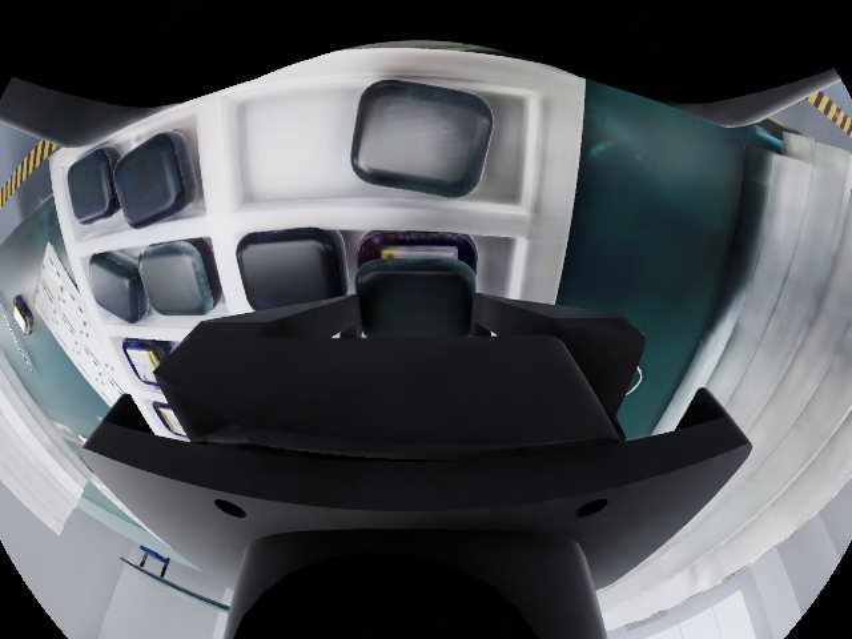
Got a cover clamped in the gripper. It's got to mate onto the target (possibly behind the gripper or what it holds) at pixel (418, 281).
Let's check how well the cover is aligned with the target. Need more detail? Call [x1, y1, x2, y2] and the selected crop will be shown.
[320, 200, 500, 380]
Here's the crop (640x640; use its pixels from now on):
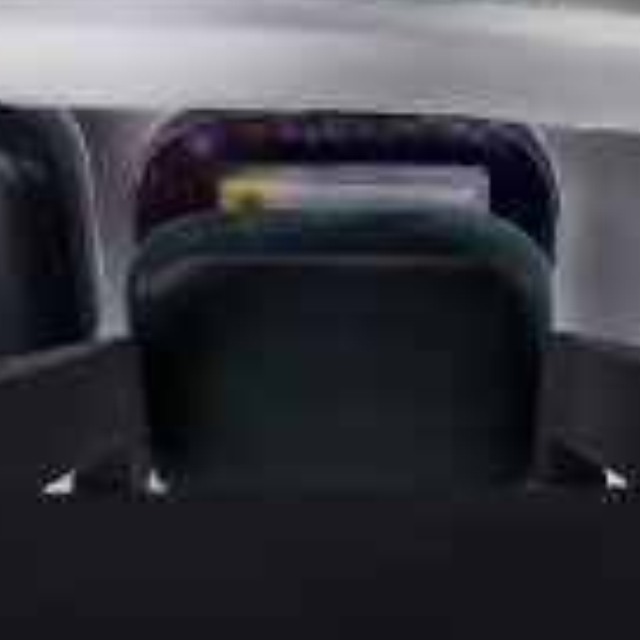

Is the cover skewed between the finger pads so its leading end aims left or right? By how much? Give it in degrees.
Can't tell exactly from this view: probably between 10° left and 19° right. A closer look or another angle would help.

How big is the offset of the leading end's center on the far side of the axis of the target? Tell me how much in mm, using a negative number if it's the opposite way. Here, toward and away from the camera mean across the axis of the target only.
9

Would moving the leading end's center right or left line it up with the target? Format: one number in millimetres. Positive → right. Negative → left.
0

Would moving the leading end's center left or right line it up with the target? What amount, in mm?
0 mm

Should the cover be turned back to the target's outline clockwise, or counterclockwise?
clockwise

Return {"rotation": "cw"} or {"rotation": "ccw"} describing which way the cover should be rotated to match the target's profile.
{"rotation": "cw"}

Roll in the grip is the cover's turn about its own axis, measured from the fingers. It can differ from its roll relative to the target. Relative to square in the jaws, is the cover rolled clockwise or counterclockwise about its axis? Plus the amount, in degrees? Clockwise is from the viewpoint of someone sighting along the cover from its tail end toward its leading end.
1° counterclockwise

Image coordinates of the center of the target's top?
[350, 292]

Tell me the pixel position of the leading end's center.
[339, 374]

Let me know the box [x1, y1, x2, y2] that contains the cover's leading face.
[113, 208, 559, 518]

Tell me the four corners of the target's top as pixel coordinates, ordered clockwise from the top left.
[211, 174], [491, 178], [477, 403], [222, 398]

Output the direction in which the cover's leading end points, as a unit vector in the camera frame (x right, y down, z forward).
[0.04, -0.52, 0.85]

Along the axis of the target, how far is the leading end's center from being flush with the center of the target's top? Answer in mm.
3 mm

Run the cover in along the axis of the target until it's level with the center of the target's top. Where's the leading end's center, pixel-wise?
[340, 361]
